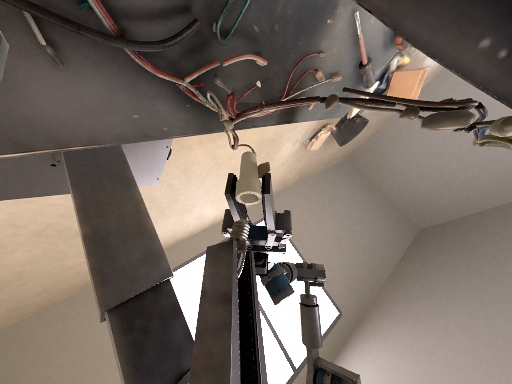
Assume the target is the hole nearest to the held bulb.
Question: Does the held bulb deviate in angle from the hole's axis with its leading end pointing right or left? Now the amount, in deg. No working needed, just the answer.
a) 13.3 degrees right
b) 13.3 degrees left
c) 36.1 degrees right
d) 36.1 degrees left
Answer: a
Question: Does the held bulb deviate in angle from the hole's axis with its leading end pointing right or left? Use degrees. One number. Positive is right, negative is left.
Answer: 13.3
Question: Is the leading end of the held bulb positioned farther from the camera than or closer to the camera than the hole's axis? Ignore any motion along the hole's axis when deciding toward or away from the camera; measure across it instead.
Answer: farther
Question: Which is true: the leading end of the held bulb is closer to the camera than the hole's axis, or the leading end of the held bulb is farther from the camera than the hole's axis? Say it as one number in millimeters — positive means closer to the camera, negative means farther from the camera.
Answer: -10
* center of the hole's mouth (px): (248, 198)
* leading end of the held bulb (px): (243, 219)
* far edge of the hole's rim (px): (248, 203)
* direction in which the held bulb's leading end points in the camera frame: [0.21, -0.85, 0.49]
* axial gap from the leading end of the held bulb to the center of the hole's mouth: 14 mm
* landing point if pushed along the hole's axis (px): (243, 204)
